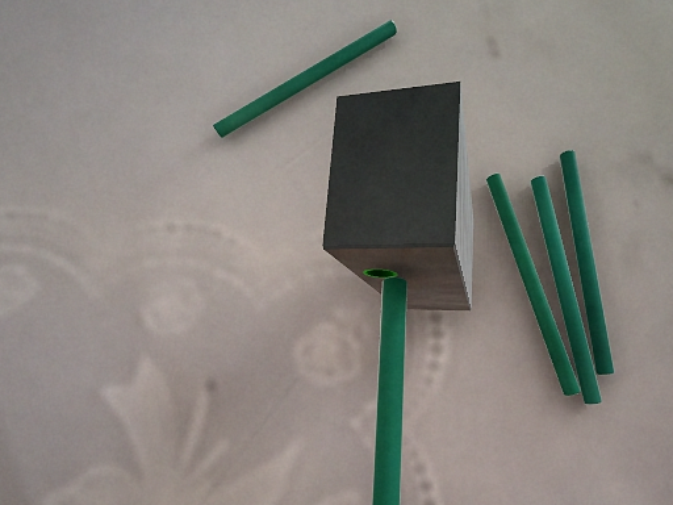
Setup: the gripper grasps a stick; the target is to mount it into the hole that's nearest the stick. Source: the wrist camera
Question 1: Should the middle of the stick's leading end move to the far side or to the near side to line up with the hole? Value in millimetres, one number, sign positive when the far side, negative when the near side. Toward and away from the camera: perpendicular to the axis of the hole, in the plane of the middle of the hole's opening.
+3
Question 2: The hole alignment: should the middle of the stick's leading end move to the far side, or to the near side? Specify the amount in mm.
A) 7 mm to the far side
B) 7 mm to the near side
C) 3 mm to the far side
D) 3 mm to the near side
C
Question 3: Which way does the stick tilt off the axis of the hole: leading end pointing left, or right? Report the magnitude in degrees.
left, 1°
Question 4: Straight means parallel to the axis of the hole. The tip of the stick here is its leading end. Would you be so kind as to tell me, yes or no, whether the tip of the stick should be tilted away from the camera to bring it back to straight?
No
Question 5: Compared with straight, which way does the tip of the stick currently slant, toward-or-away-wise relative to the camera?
Away from the camera
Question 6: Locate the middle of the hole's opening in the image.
(380, 273)
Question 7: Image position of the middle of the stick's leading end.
(394, 280)
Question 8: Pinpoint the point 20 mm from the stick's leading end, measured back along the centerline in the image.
(390, 380)
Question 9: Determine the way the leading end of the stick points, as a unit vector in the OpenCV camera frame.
[0.04, -0.97, 0.23]
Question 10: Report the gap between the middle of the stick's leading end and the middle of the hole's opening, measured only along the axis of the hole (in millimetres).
2 mm
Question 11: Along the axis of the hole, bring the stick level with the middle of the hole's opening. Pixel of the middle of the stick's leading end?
(395, 271)
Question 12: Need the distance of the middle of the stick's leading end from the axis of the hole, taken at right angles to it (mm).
4 mm
